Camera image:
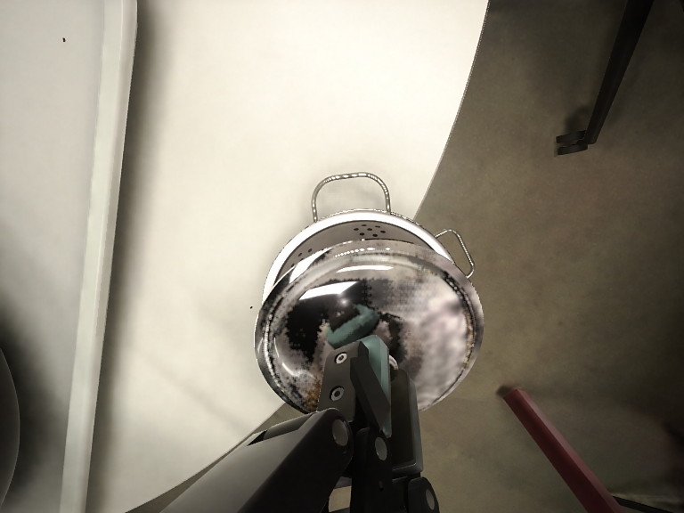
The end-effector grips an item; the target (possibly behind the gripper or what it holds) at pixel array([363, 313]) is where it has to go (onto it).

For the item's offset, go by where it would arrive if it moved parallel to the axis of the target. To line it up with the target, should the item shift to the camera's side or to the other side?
the camera's side

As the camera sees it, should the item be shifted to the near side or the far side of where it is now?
the near side

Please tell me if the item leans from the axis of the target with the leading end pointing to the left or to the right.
left

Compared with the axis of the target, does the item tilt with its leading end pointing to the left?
yes

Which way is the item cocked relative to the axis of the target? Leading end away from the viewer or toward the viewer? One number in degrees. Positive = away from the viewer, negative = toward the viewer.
-13

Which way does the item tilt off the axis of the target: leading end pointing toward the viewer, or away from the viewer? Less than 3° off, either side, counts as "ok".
toward

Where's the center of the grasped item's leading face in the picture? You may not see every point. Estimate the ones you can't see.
(370, 343)

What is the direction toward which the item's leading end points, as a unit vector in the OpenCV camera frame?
[-0.06, -0.42, 0.91]

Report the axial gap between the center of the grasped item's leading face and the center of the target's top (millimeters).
24

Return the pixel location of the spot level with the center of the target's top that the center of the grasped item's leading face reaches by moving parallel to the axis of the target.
(367, 321)

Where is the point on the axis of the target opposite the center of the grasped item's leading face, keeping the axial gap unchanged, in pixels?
(365, 333)

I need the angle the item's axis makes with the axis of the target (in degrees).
14
